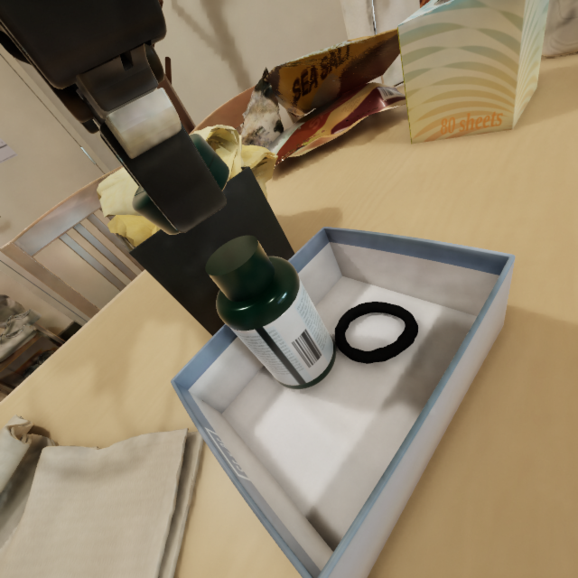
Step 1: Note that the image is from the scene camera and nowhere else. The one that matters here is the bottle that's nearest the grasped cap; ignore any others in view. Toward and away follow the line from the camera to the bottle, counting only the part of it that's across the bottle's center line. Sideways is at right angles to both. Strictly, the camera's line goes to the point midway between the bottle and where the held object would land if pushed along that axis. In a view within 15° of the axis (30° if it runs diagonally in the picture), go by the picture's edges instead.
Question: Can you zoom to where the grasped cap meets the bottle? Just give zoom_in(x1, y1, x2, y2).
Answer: zoom_in(110, 130, 300, 320)
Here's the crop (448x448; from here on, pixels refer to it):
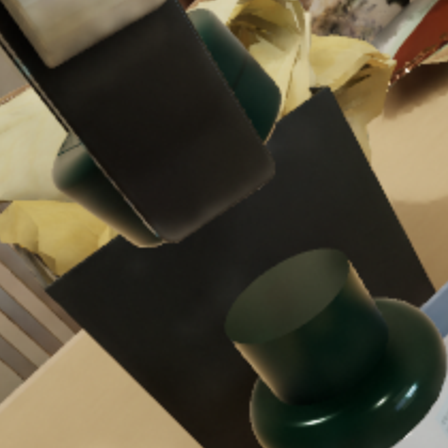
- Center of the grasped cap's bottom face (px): [206, 165]
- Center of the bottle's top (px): [286, 293]
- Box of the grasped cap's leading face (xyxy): [134, 85, 283, 249]
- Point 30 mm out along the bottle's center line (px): [202, 174]

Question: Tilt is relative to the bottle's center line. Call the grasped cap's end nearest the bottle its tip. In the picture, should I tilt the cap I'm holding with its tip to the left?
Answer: Yes

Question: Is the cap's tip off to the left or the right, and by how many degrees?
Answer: The right, 14°
